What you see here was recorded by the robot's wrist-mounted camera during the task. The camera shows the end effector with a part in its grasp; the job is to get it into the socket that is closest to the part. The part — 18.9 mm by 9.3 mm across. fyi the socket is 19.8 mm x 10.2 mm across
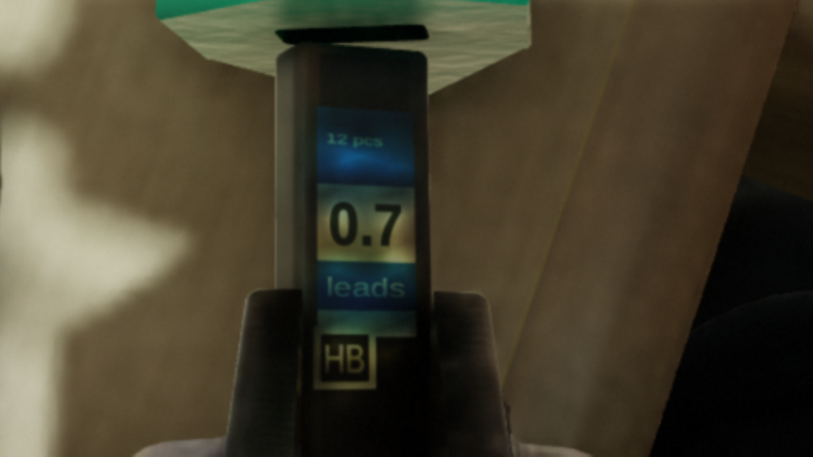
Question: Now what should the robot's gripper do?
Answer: Roll the part 30.8° counterclockwise, as seen from its tail end. Then guide it straight in.

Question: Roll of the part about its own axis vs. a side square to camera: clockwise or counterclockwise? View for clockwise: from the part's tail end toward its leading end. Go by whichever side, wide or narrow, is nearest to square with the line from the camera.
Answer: Clockwise

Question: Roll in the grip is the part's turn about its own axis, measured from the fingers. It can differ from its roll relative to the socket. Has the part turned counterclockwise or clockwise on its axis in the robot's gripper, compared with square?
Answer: Clockwise

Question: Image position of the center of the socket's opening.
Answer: [352, 34]

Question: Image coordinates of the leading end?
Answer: [351, 51]

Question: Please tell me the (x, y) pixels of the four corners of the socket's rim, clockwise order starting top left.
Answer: [272, 29], [424, 23], [430, 39], [285, 45]

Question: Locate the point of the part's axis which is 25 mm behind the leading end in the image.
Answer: [352, 241]

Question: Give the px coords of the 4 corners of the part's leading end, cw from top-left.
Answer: [272, 52], [297, 38], [431, 49], [401, 63]

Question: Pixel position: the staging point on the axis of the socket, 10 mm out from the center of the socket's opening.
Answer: [353, 109]

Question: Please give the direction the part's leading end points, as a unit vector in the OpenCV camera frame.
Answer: [0.00, -0.98, 0.18]

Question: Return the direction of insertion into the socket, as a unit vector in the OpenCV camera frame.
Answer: [0.00, -0.99, 0.16]

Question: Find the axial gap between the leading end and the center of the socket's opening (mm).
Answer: 2.2

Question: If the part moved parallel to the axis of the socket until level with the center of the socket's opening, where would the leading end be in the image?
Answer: [351, 34]

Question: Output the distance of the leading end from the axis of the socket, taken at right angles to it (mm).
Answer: 0.2
